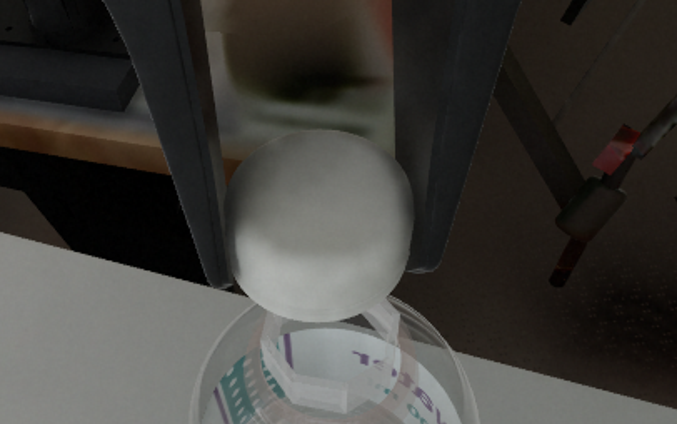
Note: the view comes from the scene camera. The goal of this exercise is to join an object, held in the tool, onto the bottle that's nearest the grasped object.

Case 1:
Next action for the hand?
Swing the object's top 2 deg further from the camera, pivoting on its leading end. Shift the object 2.1 mm to the right and 8.7 mm nearer to the camera. Then slide it straight on.
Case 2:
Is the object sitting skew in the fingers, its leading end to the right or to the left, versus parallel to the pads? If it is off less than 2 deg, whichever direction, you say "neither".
neither
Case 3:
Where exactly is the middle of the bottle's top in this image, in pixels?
[329, 326]
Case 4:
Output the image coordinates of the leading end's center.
[315, 242]
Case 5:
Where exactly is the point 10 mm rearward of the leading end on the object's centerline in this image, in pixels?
[316, 204]
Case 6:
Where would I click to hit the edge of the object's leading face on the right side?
[408, 242]
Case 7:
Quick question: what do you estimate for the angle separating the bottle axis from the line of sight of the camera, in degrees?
29 deg
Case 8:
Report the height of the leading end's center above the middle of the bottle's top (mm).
11.7 mm
